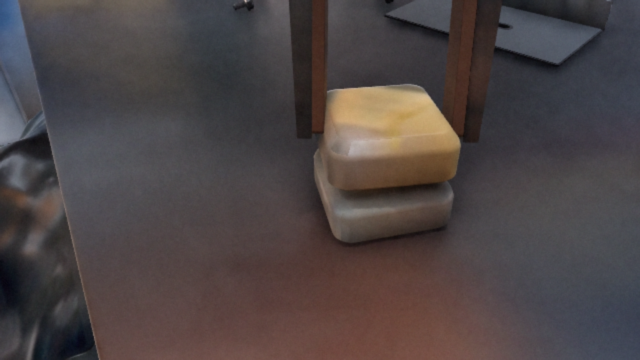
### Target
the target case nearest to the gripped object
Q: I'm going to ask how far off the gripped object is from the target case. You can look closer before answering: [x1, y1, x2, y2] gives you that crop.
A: [250, 40, 480, 270]
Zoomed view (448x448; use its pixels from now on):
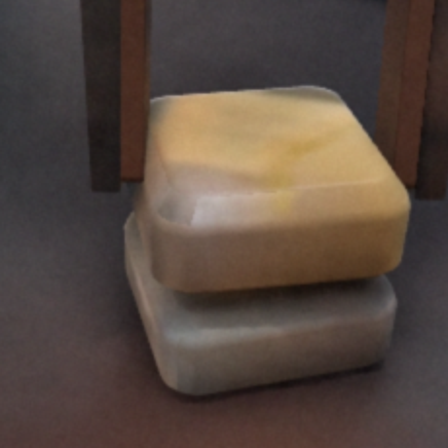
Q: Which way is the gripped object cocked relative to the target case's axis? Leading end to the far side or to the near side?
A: near side
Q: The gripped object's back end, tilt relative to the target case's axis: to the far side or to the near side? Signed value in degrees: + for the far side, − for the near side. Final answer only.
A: 3
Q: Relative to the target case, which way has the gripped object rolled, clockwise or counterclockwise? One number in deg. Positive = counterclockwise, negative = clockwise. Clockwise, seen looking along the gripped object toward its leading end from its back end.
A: -4
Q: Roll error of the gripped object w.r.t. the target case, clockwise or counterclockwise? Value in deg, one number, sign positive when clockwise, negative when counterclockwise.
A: 4
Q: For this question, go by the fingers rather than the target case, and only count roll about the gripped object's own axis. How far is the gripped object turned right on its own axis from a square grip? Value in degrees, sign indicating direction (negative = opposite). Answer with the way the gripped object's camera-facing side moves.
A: 12
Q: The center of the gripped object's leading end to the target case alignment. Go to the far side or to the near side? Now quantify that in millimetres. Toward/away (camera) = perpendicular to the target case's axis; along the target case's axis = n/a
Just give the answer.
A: 1 mm to the far side
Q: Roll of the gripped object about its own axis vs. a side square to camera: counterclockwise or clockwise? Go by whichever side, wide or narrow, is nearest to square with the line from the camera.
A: counterclockwise
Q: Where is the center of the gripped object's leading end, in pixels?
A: (254, 219)
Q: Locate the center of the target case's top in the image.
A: (254, 236)
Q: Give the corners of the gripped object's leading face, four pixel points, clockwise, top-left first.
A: (121, 170), (332, 153), (411, 277), (156, 302)
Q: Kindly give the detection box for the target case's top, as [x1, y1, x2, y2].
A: [131, 169, 394, 319]
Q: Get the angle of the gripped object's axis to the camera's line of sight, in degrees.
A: 58
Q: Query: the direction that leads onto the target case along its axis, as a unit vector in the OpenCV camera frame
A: [0.02, 0.79, 0.62]
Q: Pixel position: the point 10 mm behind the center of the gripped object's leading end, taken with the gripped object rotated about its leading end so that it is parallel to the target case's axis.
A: (258, 158)
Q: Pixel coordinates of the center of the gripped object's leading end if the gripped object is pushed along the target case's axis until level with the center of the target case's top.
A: (253, 239)
